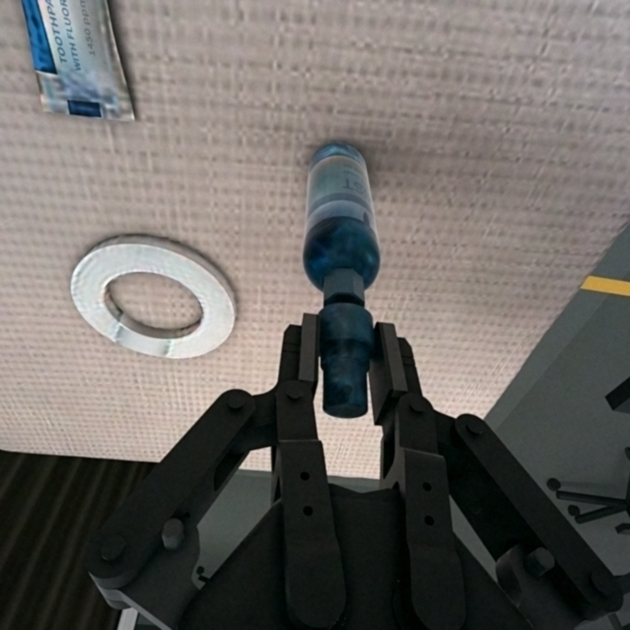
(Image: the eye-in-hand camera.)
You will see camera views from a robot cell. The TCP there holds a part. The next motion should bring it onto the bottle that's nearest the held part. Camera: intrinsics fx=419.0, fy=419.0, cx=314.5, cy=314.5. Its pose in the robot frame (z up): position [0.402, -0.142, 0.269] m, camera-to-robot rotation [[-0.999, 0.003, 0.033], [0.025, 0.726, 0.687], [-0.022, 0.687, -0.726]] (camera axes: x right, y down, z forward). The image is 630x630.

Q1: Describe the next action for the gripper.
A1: Tilt the part's back end 3 degrees to the right and 12 degrees nearer to the camera, pivoting on its leading end. Shift the part 2.3 mm nearer to the camera. Then push it straight on.

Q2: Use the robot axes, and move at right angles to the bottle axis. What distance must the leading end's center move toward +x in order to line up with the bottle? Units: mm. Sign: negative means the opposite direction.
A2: +0.4

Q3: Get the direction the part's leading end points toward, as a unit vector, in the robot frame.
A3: [-0.04, -0.22, -0.97]

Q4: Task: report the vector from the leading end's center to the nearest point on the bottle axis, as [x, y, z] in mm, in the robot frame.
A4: [0.4, -2.3, 0.0]

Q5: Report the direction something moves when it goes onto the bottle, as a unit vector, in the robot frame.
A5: [0.00, 0.00, -1.00]

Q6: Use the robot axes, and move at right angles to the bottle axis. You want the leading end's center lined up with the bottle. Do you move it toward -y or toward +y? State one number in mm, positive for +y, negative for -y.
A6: -2.3

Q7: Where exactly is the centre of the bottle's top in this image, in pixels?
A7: [343, 308]

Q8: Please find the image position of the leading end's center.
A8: [344, 318]

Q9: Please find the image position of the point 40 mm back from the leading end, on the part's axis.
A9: [342, 406]

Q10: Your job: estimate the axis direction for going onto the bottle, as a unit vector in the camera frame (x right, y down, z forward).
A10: [0.02, -0.69, 0.73]

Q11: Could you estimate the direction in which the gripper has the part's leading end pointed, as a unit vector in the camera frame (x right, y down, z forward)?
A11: [0.06, -0.83, 0.56]

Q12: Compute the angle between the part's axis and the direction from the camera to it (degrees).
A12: 56 degrees

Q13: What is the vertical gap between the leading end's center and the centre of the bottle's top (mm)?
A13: 3.6 mm

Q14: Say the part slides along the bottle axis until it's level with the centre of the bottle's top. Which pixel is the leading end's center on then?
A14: [344, 312]

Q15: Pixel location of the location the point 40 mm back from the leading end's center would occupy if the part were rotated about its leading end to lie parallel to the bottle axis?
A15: [348, 395]
